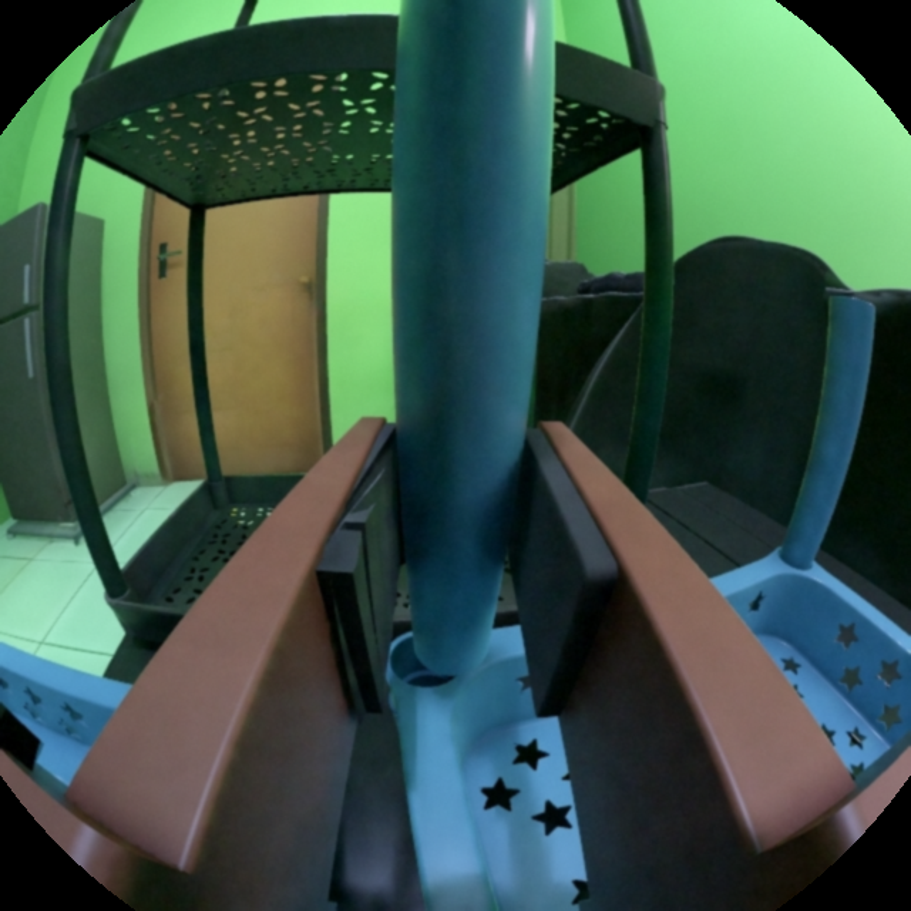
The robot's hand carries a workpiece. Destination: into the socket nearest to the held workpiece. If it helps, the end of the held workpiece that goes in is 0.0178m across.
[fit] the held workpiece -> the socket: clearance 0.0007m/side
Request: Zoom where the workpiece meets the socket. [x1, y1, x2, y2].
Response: [320, 400, 790, 870]
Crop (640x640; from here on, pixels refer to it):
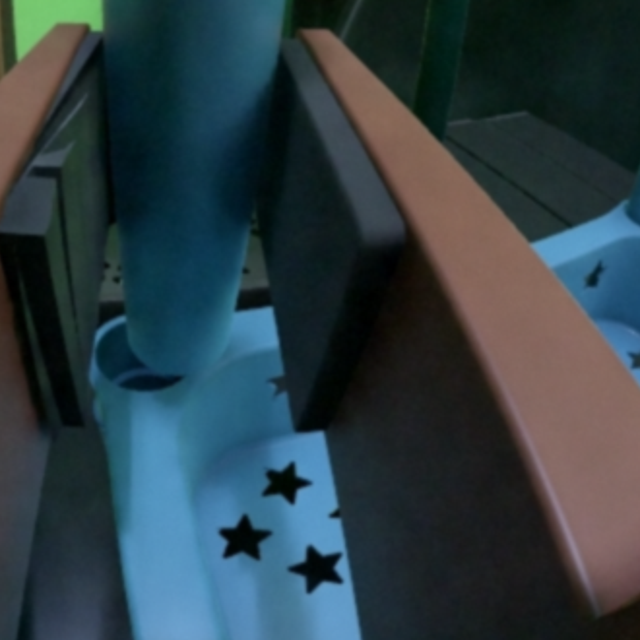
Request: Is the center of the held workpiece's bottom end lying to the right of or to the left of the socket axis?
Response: Right
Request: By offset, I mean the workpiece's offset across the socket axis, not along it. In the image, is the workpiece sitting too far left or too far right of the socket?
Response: Right
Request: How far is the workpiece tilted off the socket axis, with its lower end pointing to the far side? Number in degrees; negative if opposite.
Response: 8.3
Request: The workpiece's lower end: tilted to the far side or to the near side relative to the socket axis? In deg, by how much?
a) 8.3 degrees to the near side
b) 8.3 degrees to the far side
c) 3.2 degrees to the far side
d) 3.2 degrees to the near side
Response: b
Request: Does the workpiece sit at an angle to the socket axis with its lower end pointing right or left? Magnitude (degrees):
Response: Left, 0.4 degrees
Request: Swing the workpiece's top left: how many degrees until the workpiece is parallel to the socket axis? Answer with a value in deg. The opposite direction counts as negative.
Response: 0.4
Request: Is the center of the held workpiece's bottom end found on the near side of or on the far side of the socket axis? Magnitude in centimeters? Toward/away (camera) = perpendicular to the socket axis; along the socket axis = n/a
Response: Near side, 0.5 cm
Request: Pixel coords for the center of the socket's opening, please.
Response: [144, 352]
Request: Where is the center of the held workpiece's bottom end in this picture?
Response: [178, 336]
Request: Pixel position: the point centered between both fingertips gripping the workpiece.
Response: [190, 127]
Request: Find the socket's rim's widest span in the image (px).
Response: 99 px
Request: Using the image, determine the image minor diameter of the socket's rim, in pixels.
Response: 72 px
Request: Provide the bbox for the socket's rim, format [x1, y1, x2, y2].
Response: [95, 317, 194, 390]
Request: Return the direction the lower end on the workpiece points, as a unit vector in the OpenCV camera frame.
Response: [-0.03, 0.88, 0.46]
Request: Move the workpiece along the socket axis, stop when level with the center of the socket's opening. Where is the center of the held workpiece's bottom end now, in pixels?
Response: [177, 372]
